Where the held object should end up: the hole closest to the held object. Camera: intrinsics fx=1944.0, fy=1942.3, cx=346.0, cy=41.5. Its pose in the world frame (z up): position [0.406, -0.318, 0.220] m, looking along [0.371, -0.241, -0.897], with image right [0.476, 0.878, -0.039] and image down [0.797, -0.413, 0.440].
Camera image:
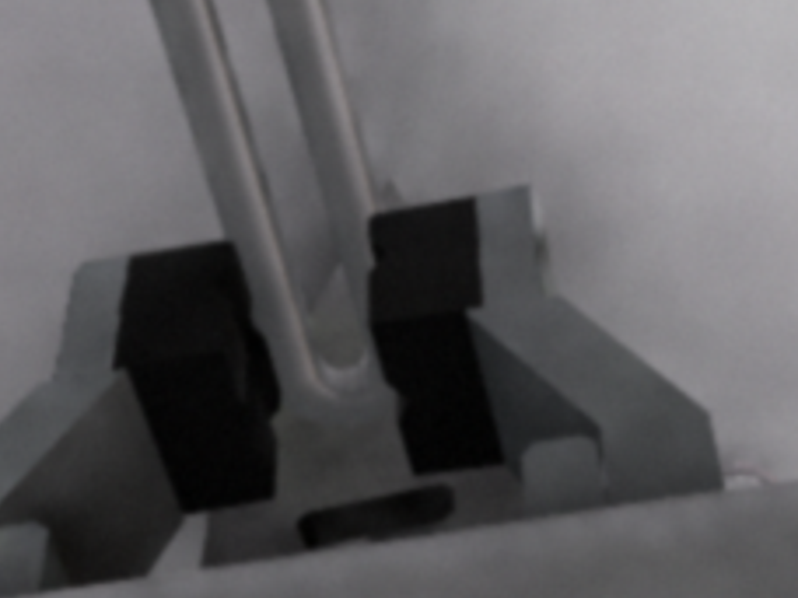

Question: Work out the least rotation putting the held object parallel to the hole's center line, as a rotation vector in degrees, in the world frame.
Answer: [-1, -4, 4]

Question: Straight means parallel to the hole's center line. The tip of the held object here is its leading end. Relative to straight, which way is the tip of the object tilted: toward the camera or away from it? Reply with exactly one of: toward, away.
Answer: away

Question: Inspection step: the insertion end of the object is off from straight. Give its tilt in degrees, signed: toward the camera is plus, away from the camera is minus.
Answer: -5°

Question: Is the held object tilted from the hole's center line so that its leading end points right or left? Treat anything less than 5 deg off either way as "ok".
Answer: ok

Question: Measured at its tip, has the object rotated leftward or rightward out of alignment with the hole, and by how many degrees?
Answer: Leftward, 3°

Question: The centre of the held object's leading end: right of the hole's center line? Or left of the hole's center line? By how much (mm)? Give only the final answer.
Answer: Right, 2.2 mm

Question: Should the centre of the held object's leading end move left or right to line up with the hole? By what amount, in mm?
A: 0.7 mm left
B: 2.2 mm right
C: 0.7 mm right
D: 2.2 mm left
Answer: D

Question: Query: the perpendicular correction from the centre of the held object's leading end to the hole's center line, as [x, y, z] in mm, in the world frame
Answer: [-0.2, -1.0, 5.0]

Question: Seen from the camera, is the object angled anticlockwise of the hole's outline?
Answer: Yes

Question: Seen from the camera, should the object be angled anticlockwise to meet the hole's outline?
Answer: No

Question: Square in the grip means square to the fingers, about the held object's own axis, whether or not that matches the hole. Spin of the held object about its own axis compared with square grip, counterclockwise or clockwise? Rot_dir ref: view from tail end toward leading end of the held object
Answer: Counterclockwise

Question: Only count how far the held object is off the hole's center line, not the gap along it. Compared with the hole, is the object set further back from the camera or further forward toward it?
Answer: Further back

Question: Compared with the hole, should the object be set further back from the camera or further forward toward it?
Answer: Further forward

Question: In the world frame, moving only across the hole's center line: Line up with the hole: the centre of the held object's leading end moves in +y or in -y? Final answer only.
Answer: -y

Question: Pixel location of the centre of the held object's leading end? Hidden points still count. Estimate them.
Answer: (361, 415)

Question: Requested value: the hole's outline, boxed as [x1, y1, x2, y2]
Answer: [292, 480, 454, 552]

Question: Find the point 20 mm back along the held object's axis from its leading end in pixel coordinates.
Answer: (312, 248)

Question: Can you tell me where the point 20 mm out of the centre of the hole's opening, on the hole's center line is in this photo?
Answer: (310, 346)

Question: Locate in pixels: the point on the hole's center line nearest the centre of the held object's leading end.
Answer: (349, 451)

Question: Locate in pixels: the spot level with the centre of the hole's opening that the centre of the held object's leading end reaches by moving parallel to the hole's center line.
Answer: (385, 479)

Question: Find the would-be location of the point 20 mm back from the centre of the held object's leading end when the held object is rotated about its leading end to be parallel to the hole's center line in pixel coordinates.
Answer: (297, 242)

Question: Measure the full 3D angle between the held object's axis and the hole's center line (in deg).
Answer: 6 deg
